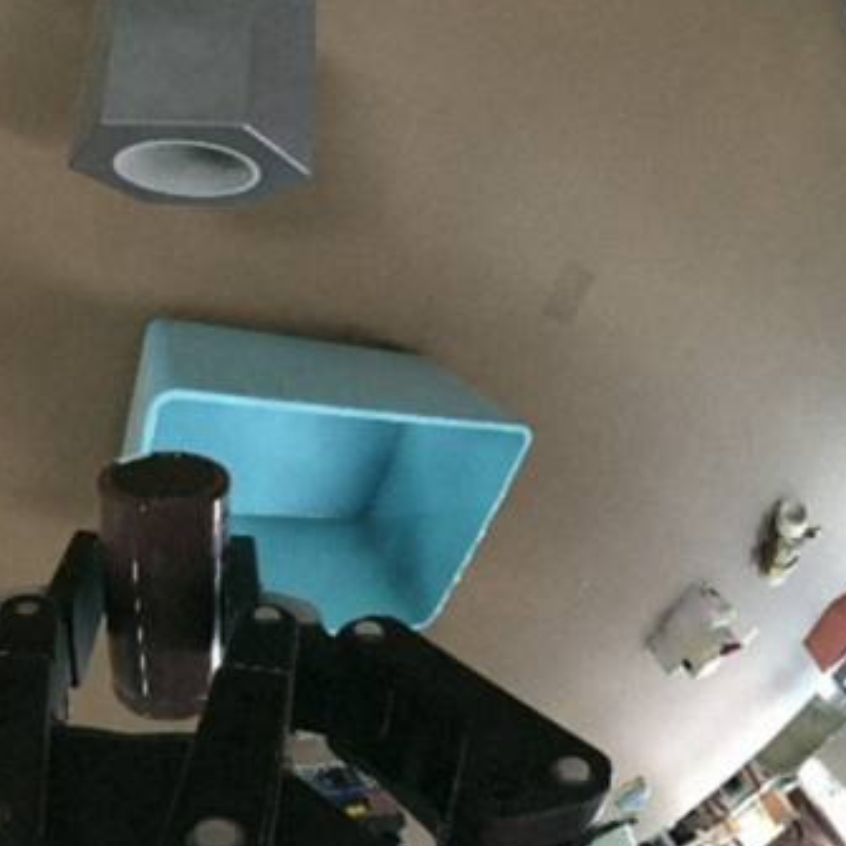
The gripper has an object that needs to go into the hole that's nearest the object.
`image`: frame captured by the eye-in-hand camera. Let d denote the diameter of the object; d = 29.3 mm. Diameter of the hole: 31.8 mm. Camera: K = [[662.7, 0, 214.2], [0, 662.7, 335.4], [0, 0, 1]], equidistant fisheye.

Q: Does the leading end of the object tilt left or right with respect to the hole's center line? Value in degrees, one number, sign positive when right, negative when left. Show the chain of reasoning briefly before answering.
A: Leading end at [163, 474]
50 mm back along its center line: [168, 654]
If it were straight, that would be at [148, 690]
The difference has a component of 18.4 px right
At about 4.26 px/mm, that's 18.4 / 4.26 = 4.3 mm
Its rear end leans asin(4.3 / 50) = 5° that way, so its leading end points left
=> -5
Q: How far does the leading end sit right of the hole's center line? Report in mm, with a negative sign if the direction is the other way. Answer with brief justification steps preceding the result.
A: Leading end at [163, 474], hole at [186, 170]
Gap along the axis ≈ 70.0 mm
Pushed straight in, it lands at [189, 163]
Its miss has a component of 1.9 px right
Scale that way ≈ 4.29 px/mm
Offset = 1.9 / 4.29 = 0.4 mm
=> 0.4
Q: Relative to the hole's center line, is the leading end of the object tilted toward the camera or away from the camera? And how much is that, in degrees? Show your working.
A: If it were straight, the object would be seen about 95° from end-on
It's seen about 115° from end-on
Its rear end leans 115 - 95 = 20° away from the camera, so its leading end points toward the camera
=> toward, 20°
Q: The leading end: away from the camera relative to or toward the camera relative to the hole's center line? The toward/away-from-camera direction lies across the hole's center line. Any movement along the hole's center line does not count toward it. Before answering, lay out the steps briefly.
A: Leading end at [163, 474], hole at [186, 170]
Gap along the axis ≈ 70.0 mm
Pushed straight in, it lands at [189, 163]
Its miss has a component of 7.6 px toward the camera
Scale that way ≈ 1.58 px/mm
Offset = 7.6 / 1.58 = 4.8 mm
=> toward
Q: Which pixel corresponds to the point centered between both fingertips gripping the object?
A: [169, 574]
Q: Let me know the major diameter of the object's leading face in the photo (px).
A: 137 px
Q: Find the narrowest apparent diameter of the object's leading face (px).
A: 57 px
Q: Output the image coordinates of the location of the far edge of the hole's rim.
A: [184, 193]
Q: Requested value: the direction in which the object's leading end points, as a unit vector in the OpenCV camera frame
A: [0.01, -0.98, -0.22]
